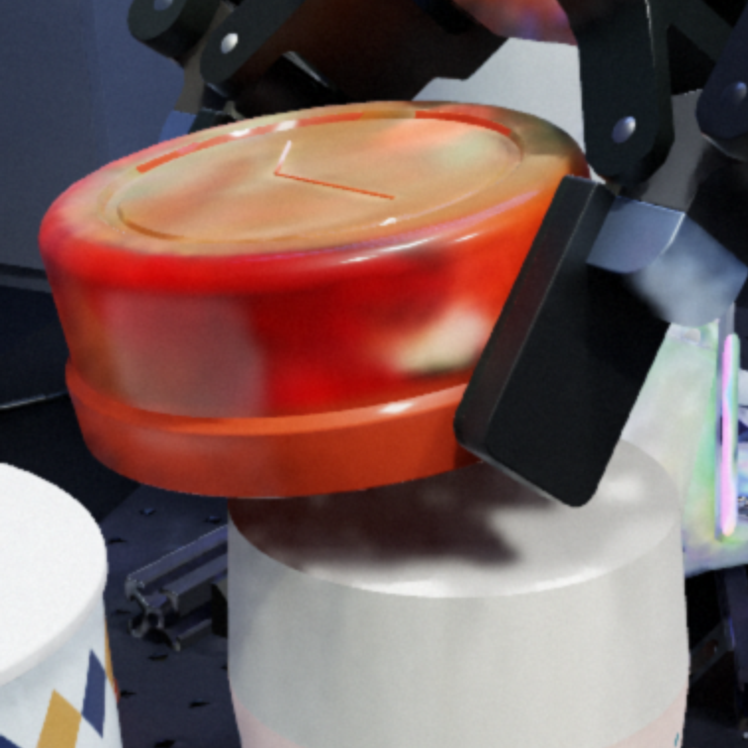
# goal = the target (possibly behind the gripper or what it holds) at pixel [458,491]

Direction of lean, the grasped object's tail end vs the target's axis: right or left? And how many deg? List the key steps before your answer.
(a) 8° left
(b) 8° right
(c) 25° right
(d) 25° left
Bottom at (365, 381)
30 mm back along its center line: (319, 175)
If it were straight, that would be at (353, 175)
The difference has a component of 34.0 px left
At about 7.76 px/mm, that's 34.0 / 7.76 = 4.4 mm
Its tail end leans asin(4.4 / 30) = 8° that way, so its bottom points right
Final answer: a
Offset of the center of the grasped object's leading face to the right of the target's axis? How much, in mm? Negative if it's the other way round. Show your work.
Bottom at (365, 381), target at (458, 491)
Gap along the axis ≈ 13.0 mm
Pushed straight on, it lands at (370, 464)
Its miss has a component of 87.4 px left
Scale that way ≈ 7.23 px/mm
Offset = 87.4 / 7.23 = 12.1 mm
Final answer: -12.1
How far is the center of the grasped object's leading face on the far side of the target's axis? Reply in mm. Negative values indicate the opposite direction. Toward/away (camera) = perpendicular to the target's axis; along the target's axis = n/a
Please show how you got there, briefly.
Bottom at (365, 381), target at (458, 491)
Gap along the axis ≈ 13.0 mm
Pushed straight on, it lands at (370, 464)
Its miss has a component of 29.7 px to the far side
Scale that way ≈ 2.98 px/mm
Offset = 29.7 / 2.98 = 10.0 mm
Final answer: 10.0
